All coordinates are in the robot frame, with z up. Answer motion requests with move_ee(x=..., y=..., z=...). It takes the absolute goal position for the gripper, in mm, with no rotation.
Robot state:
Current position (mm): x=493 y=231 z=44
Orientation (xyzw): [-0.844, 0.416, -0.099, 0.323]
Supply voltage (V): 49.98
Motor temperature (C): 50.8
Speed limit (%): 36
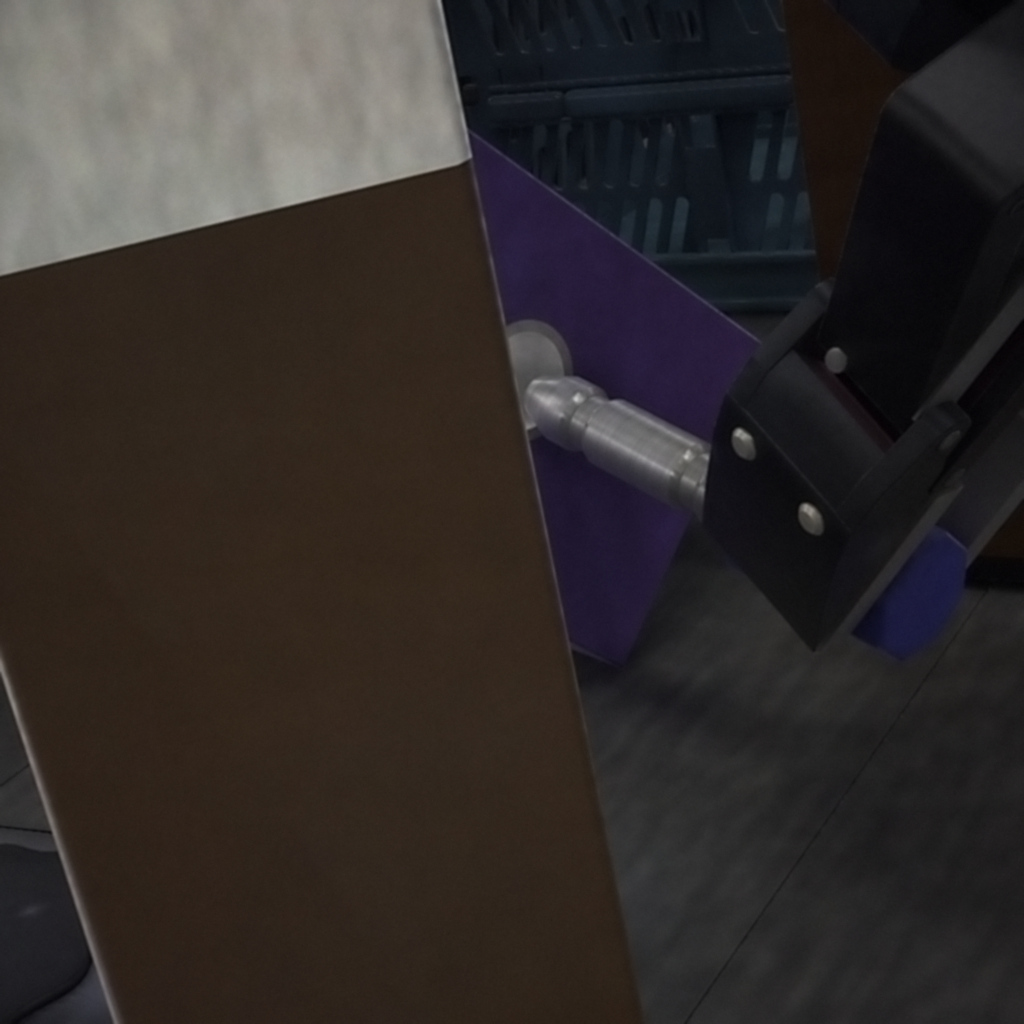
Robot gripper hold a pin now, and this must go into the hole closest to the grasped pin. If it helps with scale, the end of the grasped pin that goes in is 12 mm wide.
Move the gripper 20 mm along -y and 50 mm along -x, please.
move_ee(x=443, y=211, z=44)
